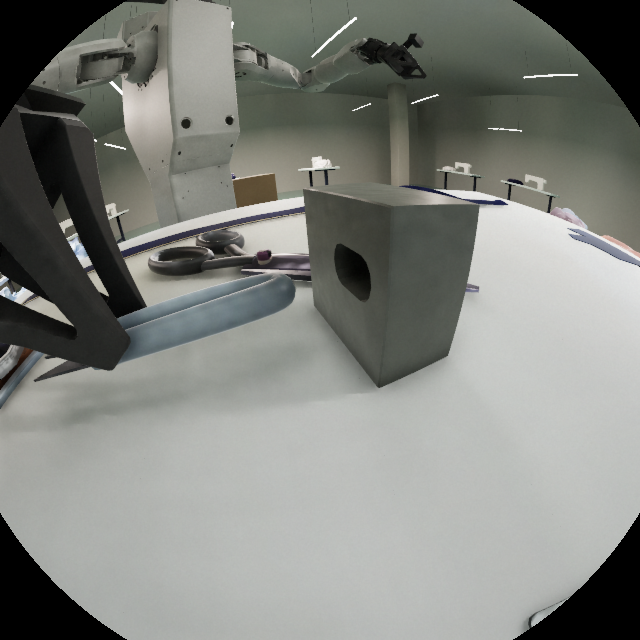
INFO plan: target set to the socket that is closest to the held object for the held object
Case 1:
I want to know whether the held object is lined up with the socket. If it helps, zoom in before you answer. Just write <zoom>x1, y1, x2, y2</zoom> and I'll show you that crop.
<zoom>20, 60, 400, 440</zoom>
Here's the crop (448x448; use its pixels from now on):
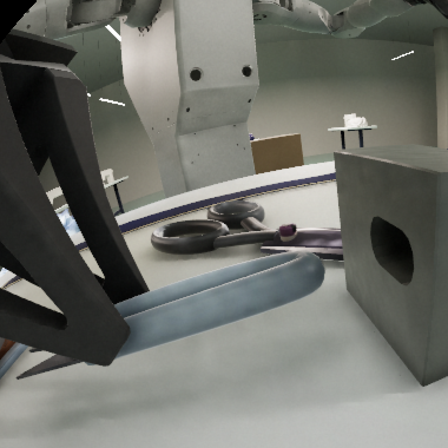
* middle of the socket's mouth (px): (389, 249)
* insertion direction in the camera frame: [0.92, -0.27, 0.27]
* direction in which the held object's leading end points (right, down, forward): [0.95, -0.27, 0.15]
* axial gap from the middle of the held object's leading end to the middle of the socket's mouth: 18.5 mm
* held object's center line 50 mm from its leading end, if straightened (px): (136, 320)
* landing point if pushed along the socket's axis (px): (389, 251)
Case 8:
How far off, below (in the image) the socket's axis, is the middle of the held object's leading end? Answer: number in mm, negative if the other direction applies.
0.5
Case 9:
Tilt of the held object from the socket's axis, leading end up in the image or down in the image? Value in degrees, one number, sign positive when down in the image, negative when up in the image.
-0.5
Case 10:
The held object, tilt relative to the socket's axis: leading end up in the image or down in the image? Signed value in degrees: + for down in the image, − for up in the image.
-0.5
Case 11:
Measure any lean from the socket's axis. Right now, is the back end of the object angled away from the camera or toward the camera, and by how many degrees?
Away from the camera, 7.3 degrees
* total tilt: 7.3 degrees
